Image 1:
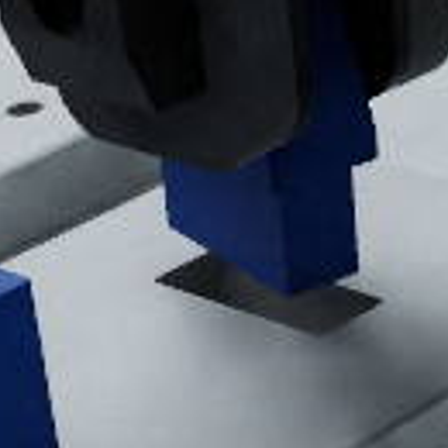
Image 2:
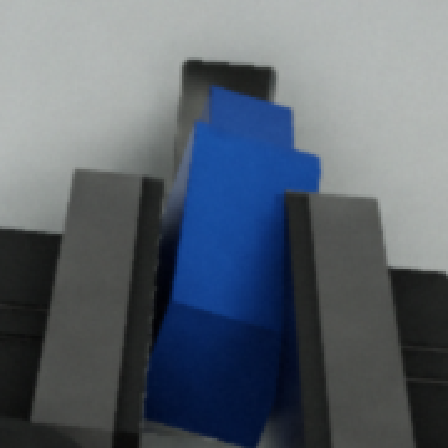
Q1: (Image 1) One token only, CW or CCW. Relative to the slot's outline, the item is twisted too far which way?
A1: CW
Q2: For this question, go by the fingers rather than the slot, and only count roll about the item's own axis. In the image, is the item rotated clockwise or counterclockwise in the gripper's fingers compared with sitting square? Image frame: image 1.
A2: clockwise
